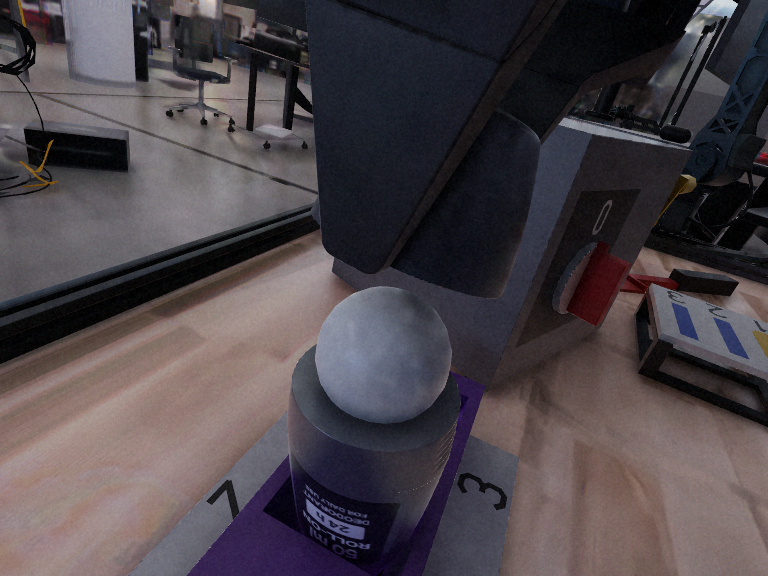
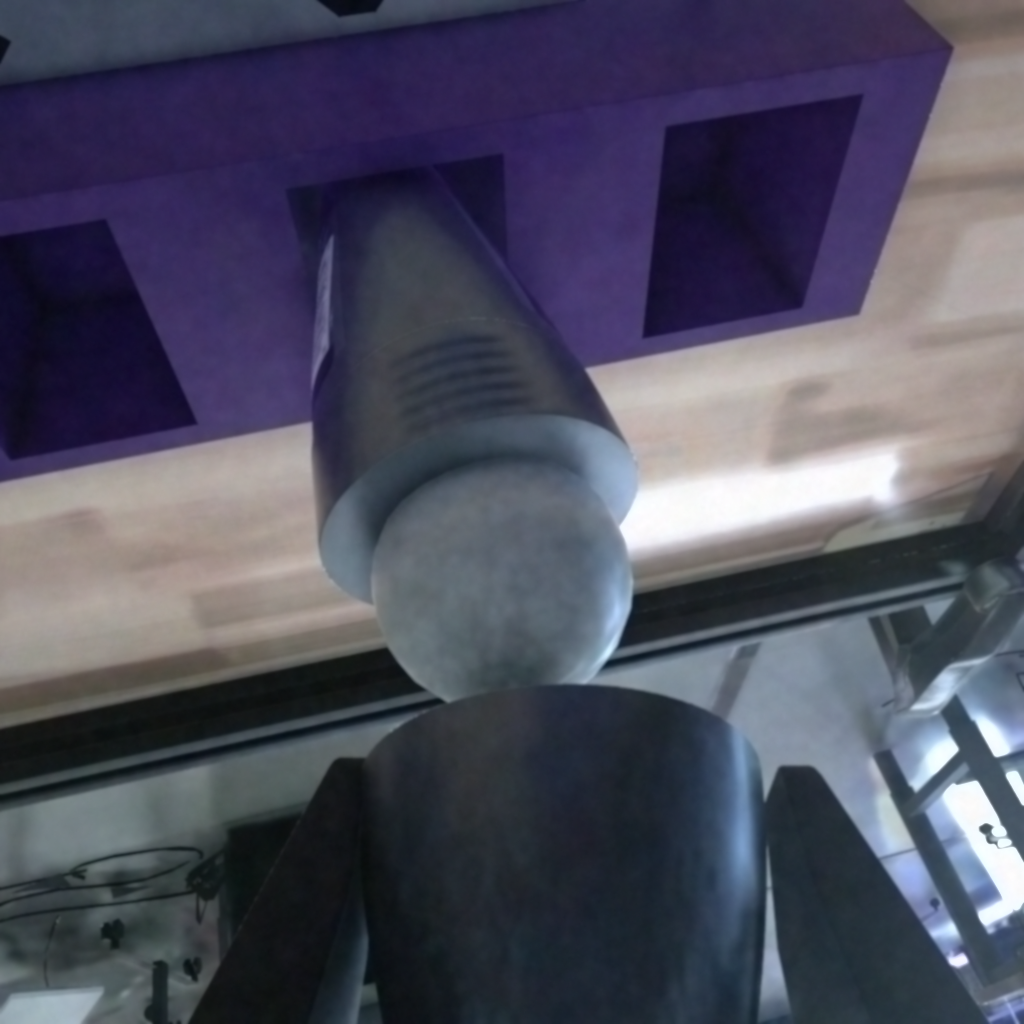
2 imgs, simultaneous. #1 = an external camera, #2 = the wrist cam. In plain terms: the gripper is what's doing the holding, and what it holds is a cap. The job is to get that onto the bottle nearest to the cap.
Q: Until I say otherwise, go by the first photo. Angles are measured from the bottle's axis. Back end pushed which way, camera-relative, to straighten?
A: Toward the camera.
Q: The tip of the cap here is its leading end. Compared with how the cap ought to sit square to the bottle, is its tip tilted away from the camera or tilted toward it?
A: Toward it
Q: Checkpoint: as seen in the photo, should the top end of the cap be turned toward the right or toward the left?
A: left
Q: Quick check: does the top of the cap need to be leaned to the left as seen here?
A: Yes.
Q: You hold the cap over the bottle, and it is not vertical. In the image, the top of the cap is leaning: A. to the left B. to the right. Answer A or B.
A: B
